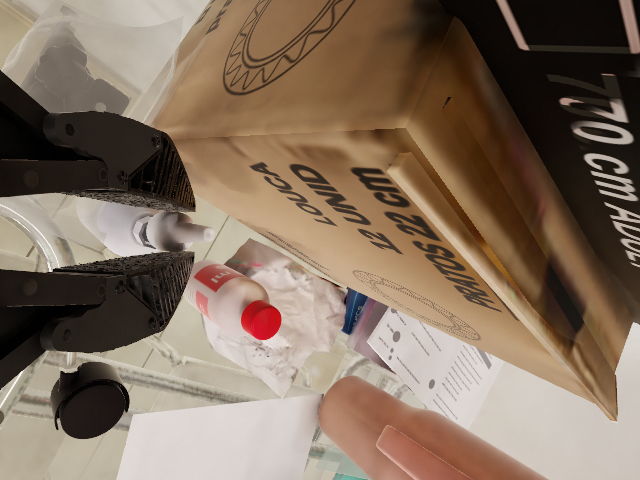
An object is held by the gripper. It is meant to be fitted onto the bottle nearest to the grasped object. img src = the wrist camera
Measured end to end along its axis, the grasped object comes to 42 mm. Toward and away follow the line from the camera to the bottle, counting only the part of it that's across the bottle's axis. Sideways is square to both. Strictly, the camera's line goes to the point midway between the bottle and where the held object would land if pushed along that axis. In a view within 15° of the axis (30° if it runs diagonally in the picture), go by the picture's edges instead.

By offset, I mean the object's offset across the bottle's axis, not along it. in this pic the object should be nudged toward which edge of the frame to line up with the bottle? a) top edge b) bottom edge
b

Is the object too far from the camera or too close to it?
Too far from the camera, by 3.1 mm.

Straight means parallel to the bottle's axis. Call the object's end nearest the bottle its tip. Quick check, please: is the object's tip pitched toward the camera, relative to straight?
Yes

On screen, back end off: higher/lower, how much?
Higher, 10°

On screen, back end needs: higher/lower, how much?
Lower, 10°

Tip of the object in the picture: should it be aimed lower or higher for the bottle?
higher
